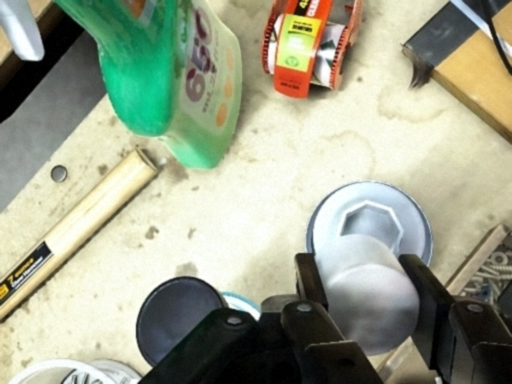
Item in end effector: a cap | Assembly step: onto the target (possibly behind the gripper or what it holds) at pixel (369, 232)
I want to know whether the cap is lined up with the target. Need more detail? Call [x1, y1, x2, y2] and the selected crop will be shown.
[240, 114, 510, 384]
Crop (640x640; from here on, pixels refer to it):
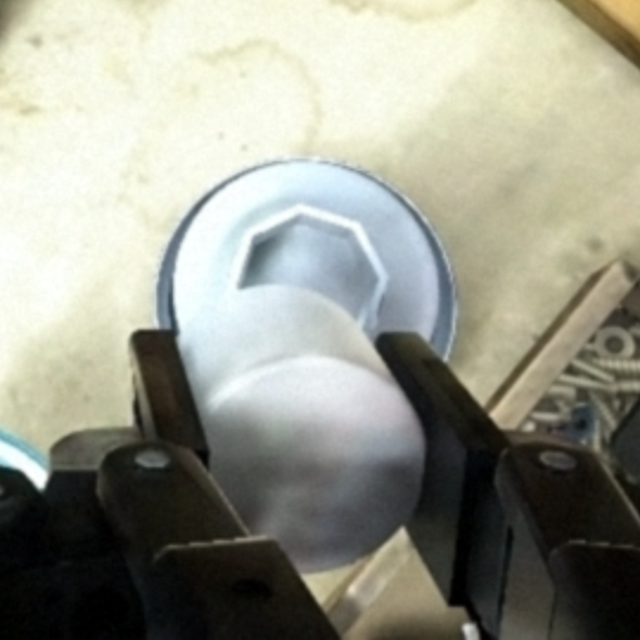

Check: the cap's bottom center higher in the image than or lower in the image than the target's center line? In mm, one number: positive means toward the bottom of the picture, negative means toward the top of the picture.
16.3

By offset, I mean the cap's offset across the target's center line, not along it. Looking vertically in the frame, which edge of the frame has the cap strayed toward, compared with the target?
The bottom edge

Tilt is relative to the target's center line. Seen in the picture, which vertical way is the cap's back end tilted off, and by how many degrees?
Down, 25°

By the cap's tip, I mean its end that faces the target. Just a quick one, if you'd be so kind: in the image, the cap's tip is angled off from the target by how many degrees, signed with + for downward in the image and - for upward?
-25°

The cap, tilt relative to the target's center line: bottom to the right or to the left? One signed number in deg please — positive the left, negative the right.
11

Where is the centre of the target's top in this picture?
(306, 281)

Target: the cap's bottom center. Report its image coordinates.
(267, 382)

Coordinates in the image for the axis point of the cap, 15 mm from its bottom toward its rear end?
(288, 431)

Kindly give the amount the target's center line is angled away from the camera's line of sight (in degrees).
3

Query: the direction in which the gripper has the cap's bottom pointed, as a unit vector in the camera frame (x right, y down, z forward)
[0.00, -0.29, 0.96]

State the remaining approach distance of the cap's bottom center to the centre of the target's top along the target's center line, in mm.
Can't tell exactly when looking along the axis: roughly 20 to 41 mm. A look from the side would help.

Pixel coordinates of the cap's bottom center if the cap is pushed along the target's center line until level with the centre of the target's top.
(269, 377)
